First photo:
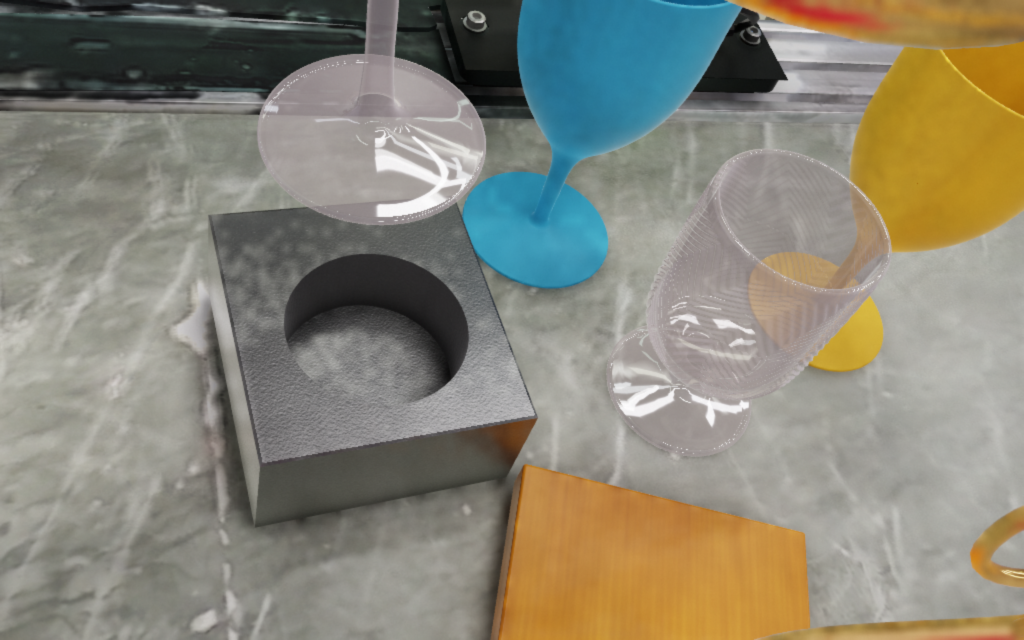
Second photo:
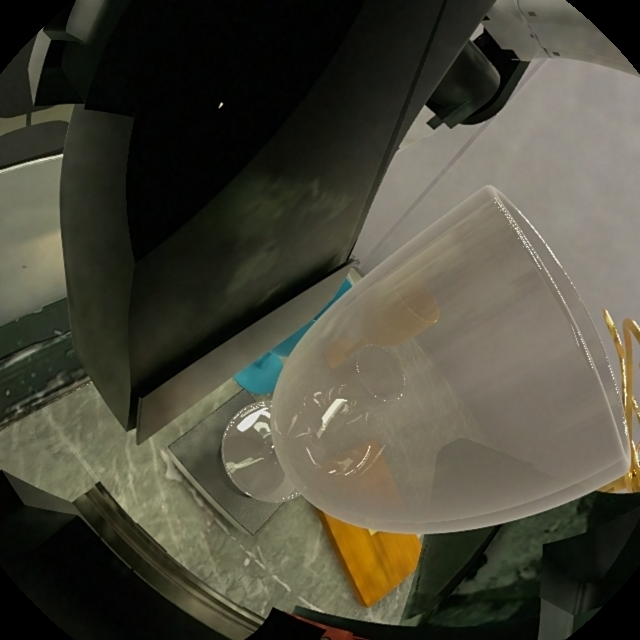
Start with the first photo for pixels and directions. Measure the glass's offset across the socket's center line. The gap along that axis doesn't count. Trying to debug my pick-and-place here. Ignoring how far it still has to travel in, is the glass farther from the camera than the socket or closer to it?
Farther

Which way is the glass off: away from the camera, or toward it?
away

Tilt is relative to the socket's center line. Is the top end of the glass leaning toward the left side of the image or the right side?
Left side

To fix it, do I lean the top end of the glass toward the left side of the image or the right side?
Right side

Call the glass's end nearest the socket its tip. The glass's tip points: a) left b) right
b

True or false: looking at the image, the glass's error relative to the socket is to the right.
False

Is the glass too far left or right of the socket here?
left

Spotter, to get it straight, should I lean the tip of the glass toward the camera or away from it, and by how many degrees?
Toward the camera, 3°

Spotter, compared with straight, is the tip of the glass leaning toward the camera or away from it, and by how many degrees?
Away from the camera, 3°
